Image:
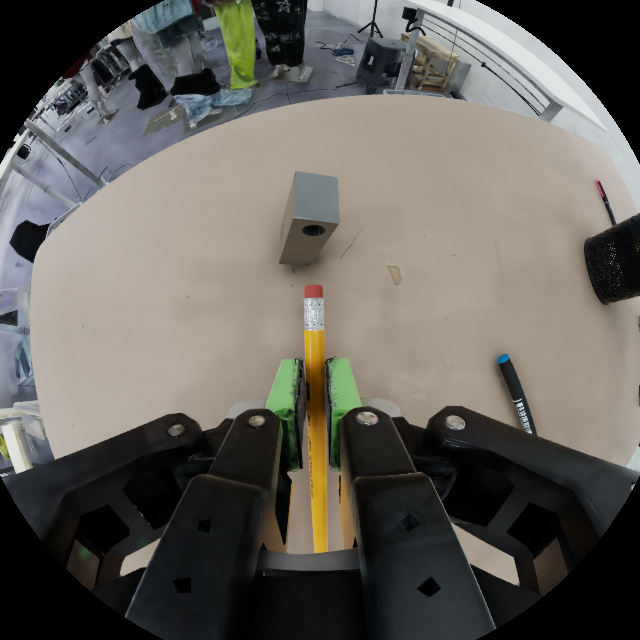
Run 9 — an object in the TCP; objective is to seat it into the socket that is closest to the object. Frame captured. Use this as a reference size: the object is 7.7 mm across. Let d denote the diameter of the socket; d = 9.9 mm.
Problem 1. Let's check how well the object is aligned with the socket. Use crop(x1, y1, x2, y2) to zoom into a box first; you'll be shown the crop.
crop(210, 160, 440, 390)
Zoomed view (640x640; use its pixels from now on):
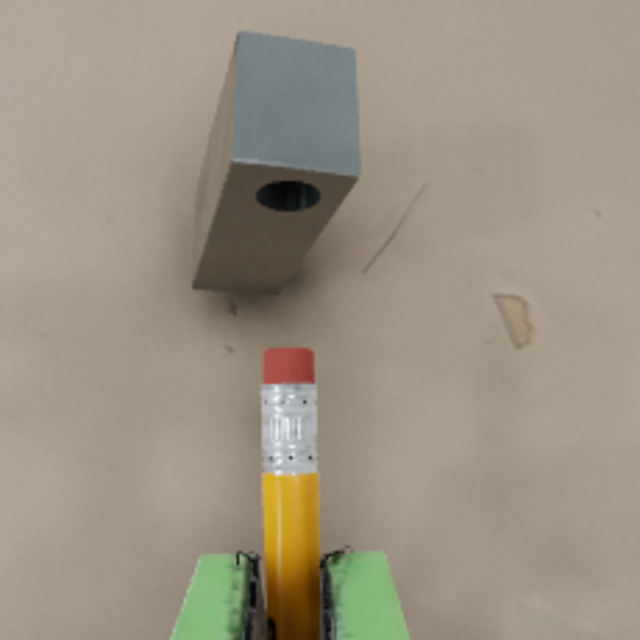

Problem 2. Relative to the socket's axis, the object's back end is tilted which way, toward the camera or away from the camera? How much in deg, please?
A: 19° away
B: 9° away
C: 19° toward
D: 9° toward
B

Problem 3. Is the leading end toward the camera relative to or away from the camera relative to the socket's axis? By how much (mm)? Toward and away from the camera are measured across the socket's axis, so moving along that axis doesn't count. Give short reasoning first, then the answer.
Leading end at (287,349), socket at (288,196)
Gap along the axis ≈ 25.0 mm
Pushed straight in, it lands at (288,186)
Its miss has a component of 9.9 px toward the camera
Scale that way ≈ 3.16 px/mm
Offset = 9.9 / 3.16 = 3.1 mm
Final answer: toward, 3.1 mm

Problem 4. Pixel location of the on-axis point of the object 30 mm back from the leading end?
(292,569)

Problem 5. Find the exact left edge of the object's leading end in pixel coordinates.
(262,349)

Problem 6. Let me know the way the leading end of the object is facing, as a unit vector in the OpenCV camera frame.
[-0.02, -1.00, -0.03]

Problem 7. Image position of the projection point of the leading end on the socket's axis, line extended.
(287,355)
